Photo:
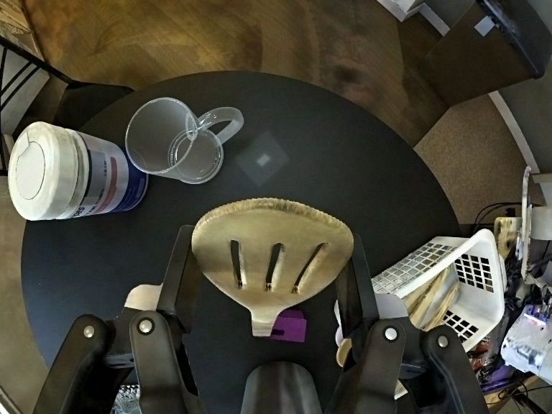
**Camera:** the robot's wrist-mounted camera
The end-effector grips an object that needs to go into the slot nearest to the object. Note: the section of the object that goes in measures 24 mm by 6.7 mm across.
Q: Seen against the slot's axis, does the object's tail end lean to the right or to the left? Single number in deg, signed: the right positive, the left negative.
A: 6.0

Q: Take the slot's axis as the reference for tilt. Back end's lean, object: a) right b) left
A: a

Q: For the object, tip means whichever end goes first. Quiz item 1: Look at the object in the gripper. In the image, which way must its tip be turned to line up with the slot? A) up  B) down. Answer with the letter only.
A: A

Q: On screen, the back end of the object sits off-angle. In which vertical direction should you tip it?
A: Down

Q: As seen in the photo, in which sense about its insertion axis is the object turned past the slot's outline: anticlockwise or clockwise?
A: anticlockwise

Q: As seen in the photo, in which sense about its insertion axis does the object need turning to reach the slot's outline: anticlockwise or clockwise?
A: clockwise

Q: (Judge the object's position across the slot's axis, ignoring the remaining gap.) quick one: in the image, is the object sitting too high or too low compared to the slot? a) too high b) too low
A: b
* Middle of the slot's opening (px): (275, 332)
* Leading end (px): (261, 334)
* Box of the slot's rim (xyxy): [265, 328, 284, 335]
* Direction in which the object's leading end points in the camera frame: [-0.08, 0.57, 0.82]

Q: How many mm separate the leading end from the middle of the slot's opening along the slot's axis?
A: Unclear from nearly end-on: about 0 to 20 mm. A side view would settle it.
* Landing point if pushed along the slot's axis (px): (261, 333)
